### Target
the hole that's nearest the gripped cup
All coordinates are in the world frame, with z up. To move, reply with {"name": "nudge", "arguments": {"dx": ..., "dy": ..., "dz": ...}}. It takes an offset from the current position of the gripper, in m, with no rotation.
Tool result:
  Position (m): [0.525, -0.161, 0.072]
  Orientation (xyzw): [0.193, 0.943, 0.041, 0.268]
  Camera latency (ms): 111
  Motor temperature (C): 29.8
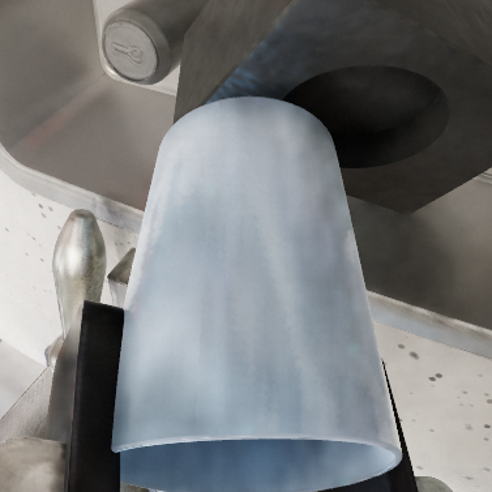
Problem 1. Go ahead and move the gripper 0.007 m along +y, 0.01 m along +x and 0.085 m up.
{"name": "nudge", "arguments": {"dx": 0.010, "dy": 0.007, "dz": 0.085}}
